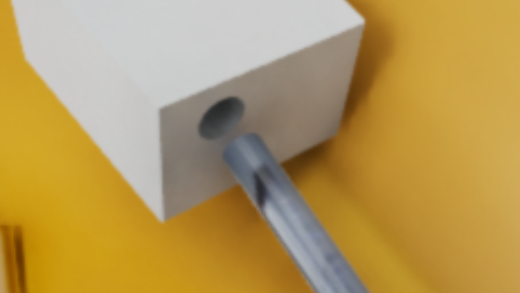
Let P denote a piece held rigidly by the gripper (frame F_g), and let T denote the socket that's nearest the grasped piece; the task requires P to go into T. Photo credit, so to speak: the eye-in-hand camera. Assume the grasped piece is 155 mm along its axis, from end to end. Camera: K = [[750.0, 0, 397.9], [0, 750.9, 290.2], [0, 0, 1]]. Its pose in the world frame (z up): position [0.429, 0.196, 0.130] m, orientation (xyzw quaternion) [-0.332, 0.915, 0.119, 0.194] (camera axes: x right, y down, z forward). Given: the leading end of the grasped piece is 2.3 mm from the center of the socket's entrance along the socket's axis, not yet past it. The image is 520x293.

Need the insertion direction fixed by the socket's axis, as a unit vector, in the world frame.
[1.00, -0.09, 0.00]
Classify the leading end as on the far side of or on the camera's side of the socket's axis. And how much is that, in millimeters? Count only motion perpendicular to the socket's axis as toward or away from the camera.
6.5 mm to the far side
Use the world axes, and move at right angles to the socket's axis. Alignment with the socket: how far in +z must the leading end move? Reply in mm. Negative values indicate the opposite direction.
5.6
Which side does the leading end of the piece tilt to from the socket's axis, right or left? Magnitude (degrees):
6° right
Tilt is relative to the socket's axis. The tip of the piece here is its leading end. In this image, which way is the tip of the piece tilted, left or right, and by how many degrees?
Right, 6 degrees
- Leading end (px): (241,147)
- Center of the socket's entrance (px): (221,118)
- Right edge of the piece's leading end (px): (259,134)
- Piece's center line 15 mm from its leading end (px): (291,218)
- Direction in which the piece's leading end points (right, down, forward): [-0.57, -0.79, 0.21]
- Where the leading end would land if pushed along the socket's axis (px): (233,138)
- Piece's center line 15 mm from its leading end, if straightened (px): (298,211)
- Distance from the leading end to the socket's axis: 6.5 mm
